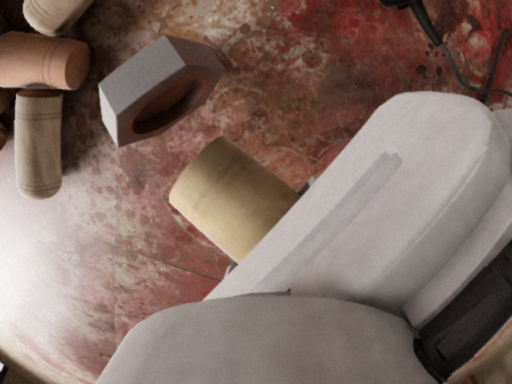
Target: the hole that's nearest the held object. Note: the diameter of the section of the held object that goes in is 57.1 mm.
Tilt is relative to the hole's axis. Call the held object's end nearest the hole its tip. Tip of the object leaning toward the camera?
No

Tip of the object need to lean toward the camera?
Yes

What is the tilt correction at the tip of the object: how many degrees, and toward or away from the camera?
5° toward the camera

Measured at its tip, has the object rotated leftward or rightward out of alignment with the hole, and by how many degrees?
Leftward, 16°

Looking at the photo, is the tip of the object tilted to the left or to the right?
To the left.

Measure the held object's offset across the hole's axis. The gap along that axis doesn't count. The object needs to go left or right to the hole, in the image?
Right

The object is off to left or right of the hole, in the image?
Left

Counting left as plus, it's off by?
7 mm
